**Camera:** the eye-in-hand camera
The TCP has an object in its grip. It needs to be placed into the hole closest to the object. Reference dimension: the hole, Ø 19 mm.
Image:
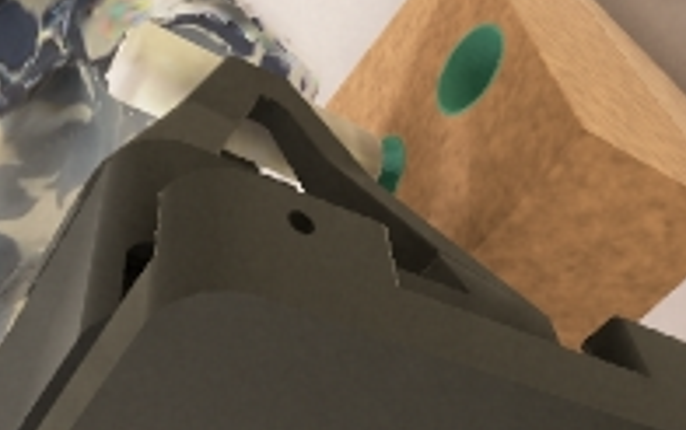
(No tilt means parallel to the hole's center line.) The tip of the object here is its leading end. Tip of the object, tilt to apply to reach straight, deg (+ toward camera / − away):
-4°
